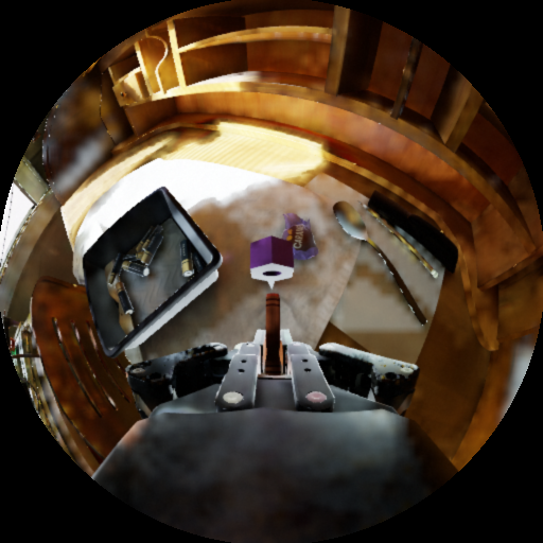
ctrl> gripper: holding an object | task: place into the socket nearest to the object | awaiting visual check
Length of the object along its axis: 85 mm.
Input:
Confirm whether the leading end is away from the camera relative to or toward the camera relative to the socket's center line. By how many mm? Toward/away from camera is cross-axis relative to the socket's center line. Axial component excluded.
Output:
Hard to tell from this view: probably between 5 mm toward and 6 mm away. A closer look or another angle would help.
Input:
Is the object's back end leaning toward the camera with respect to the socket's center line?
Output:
yes
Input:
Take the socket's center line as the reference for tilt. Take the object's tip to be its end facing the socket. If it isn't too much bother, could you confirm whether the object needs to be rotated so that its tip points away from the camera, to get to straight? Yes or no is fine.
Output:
No
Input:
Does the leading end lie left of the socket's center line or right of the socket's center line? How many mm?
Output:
0 mm
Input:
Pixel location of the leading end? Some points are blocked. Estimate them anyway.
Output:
[272, 294]
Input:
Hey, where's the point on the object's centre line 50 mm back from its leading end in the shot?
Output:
[273, 350]
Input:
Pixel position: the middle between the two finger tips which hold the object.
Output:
[273, 341]
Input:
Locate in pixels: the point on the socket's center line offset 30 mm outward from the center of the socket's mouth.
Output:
[272, 305]
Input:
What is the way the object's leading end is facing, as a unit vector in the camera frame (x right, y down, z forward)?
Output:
[0.00, -0.89, 0.46]
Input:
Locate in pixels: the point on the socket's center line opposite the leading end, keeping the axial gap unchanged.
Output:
[272, 293]
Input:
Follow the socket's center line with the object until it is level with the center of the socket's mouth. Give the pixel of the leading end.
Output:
[272, 274]
